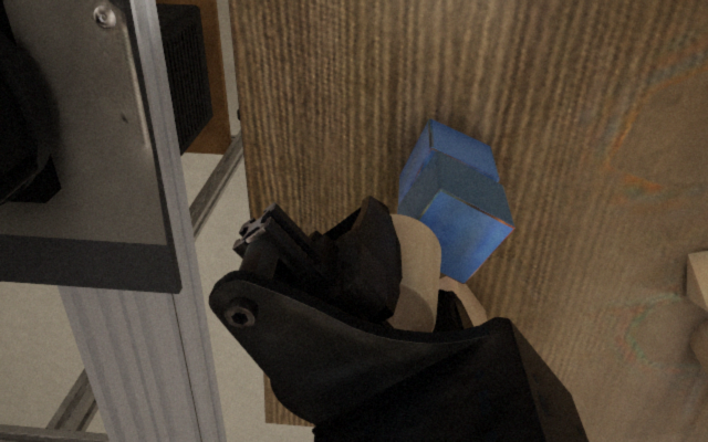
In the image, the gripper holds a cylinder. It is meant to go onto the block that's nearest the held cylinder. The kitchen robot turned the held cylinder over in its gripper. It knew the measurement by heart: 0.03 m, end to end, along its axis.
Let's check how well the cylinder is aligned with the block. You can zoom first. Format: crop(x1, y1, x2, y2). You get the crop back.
crop(130, 12, 560, 442)
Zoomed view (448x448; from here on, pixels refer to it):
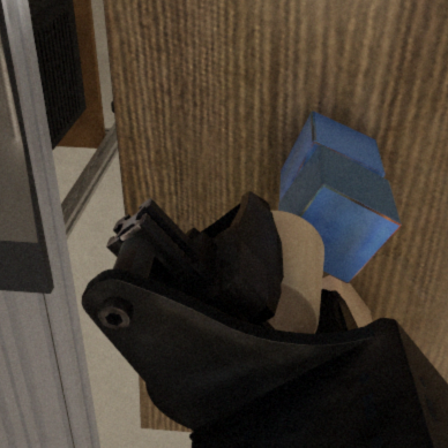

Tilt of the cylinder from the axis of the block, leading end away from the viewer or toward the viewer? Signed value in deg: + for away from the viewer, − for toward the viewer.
-4

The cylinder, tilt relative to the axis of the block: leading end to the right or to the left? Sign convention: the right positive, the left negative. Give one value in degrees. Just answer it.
5

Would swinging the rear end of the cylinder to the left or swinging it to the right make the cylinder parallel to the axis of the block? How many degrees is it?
right, 5 degrees

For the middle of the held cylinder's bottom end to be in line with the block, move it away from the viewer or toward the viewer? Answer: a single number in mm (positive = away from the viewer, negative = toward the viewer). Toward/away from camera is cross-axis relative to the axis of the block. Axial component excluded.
4.9

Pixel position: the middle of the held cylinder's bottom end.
(276, 248)

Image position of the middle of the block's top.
(337, 237)

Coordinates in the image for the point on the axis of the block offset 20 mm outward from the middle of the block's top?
(341, 274)

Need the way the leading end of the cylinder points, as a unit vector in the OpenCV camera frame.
[0.17, -0.58, 0.79]

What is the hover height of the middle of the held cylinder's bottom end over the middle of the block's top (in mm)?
12.8 mm

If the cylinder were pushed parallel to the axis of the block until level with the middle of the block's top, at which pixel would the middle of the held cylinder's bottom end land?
(277, 226)
